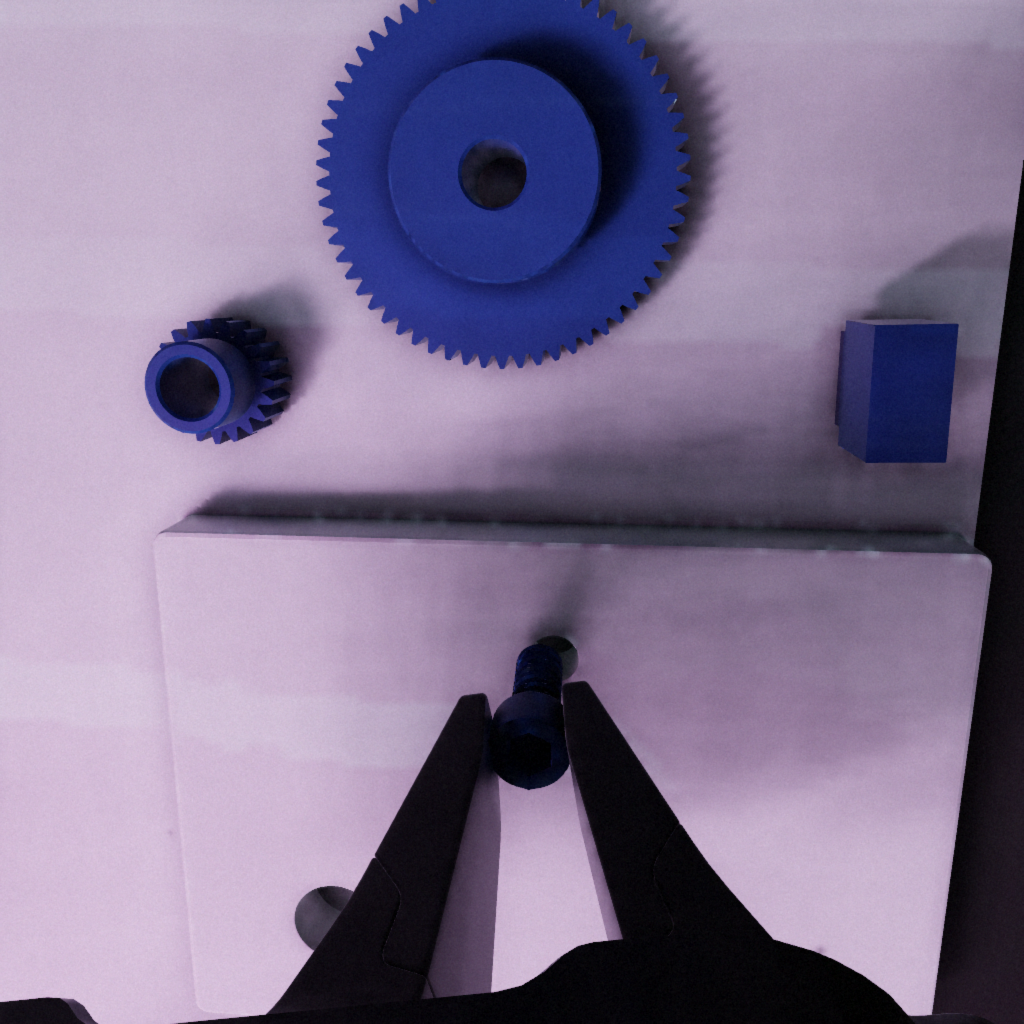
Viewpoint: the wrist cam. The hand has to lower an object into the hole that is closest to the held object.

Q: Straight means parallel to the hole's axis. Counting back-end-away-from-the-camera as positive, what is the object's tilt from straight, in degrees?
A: 5 degrees

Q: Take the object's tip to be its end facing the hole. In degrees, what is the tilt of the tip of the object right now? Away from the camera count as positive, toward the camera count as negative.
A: -5°

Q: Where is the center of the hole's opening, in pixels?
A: (553, 659)

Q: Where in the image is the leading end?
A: (539, 663)

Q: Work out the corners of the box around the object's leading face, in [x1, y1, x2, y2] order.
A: [516, 642, 562, 683]

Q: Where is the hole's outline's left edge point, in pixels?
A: (529, 656)

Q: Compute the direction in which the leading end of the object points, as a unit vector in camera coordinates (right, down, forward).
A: [0.08, -0.32, 0.94]

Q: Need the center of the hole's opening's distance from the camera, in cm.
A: 16.9 cm

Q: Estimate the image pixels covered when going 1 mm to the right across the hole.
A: 5.5

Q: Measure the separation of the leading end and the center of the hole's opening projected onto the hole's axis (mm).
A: 3

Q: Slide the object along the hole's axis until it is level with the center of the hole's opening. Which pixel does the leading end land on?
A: (540, 656)

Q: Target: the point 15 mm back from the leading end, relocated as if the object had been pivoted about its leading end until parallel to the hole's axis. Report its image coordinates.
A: (534, 699)
